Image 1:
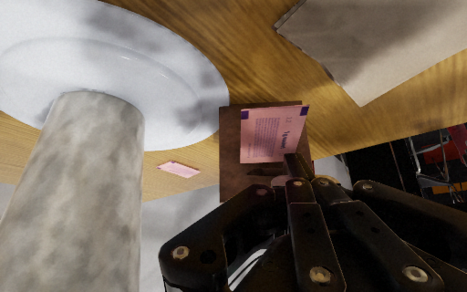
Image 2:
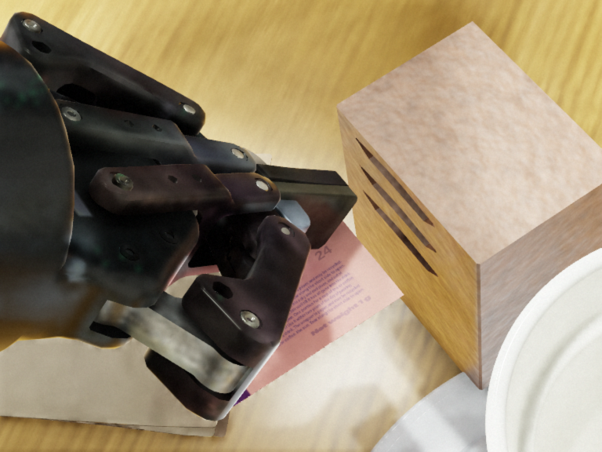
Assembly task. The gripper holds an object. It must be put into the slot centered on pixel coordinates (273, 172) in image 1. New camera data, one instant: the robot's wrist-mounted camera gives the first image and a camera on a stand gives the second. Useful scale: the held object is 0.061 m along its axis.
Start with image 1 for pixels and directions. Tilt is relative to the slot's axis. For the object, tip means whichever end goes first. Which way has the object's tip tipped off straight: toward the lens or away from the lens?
Toward the lens, by 5°.

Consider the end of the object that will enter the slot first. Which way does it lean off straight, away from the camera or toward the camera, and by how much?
Toward the camera, 5°
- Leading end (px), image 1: [266, 162]
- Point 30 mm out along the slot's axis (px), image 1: [277, 156]
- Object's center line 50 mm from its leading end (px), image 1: [273, 120]
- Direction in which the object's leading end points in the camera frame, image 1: [0.04, 0.48, 0.87]
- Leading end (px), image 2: [369, 252]
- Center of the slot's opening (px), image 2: [397, 209]
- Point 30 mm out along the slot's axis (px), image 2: [313, 262]
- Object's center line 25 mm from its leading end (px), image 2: [298, 299]
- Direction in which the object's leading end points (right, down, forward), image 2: [0.82, -0.55, 0.14]
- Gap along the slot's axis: 14.4 mm
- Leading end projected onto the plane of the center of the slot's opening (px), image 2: [409, 226]
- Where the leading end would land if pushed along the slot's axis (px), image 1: [265, 169]

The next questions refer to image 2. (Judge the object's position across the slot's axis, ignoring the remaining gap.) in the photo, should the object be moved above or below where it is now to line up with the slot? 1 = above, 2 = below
1
